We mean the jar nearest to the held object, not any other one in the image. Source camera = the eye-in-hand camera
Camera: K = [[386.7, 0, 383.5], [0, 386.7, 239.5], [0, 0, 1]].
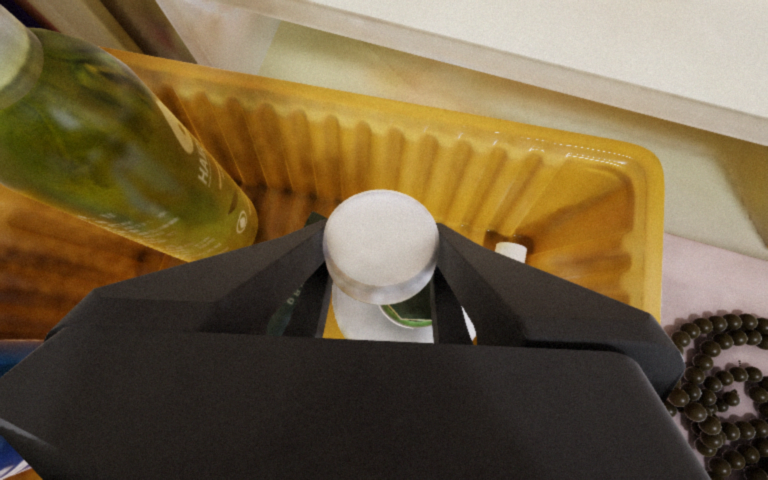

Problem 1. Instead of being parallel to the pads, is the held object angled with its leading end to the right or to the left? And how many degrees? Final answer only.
0°
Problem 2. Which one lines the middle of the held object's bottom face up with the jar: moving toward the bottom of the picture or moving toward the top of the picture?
down
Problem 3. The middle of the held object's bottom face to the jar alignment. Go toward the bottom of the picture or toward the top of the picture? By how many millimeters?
down, 5.5 mm
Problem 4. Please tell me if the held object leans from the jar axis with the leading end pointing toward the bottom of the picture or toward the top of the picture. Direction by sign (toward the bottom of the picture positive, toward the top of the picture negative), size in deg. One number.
16
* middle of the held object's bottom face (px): (381, 252)
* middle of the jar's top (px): (419, 280)
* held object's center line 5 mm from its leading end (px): (381, 243)
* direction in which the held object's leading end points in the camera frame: [-0.01, 0.51, 0.86]
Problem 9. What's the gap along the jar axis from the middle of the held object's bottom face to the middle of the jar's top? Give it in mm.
Hard to tell when looking along the axis: roughly 12 to 26 mm. A side view would help.
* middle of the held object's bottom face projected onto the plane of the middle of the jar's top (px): (381, 263)
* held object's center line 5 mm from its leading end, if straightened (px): (381, 248)
